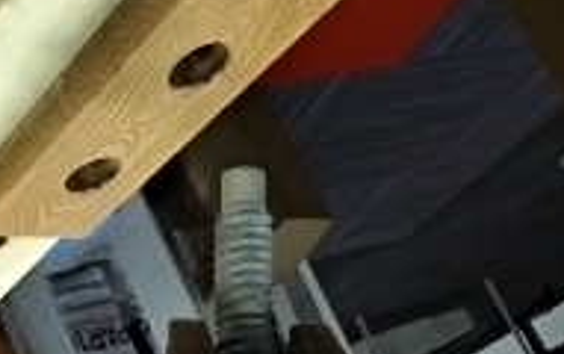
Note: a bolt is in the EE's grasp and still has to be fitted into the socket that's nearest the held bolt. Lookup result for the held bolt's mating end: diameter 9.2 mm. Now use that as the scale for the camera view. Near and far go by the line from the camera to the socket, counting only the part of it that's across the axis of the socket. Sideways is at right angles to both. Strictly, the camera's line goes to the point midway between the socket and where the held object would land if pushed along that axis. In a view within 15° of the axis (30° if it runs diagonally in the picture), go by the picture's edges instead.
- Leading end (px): [242, 174]
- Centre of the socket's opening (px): [199, 67]
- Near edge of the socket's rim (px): [191, 52]
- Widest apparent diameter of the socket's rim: 68 px
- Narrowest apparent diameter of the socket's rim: 32 px
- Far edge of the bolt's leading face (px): [246, 183]
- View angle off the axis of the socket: 61°
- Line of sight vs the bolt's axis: 65°
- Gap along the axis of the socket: 25 mm
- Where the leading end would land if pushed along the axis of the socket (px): [191, 72]

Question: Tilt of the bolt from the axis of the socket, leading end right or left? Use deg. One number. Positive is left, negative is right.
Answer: -24

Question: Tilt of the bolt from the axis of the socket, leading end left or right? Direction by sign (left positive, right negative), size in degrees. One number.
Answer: -24
